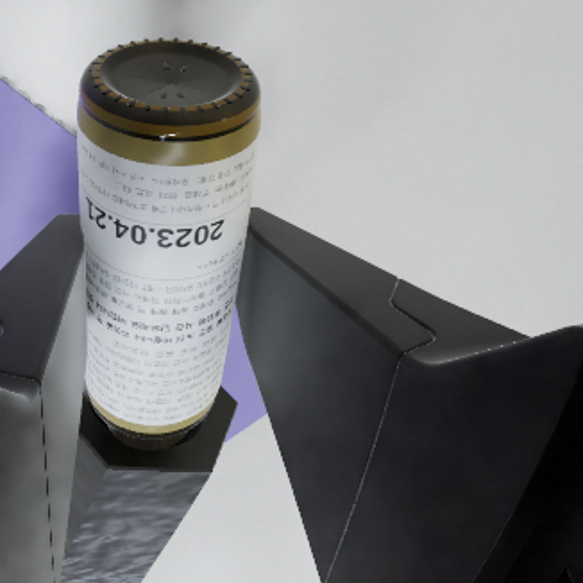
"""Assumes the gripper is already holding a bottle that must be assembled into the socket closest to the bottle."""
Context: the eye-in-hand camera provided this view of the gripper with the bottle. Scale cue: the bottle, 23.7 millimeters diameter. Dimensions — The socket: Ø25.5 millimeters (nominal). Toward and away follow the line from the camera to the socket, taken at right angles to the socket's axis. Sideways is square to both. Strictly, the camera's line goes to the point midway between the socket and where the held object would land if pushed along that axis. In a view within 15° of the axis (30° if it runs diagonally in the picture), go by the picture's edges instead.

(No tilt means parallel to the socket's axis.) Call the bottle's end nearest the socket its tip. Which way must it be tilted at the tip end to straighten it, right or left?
left
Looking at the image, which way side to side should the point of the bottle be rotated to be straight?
Left
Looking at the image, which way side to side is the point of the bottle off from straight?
Right
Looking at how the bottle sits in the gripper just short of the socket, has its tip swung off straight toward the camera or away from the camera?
Its tip has swung 10° away from the camera.
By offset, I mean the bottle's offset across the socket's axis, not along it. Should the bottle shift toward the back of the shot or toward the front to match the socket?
Toward the back
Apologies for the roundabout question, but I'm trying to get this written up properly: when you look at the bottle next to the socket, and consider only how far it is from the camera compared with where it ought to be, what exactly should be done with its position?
Move it farther from the camera
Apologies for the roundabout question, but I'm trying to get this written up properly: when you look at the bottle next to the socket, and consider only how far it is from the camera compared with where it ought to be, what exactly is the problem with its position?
It's too close to the camera
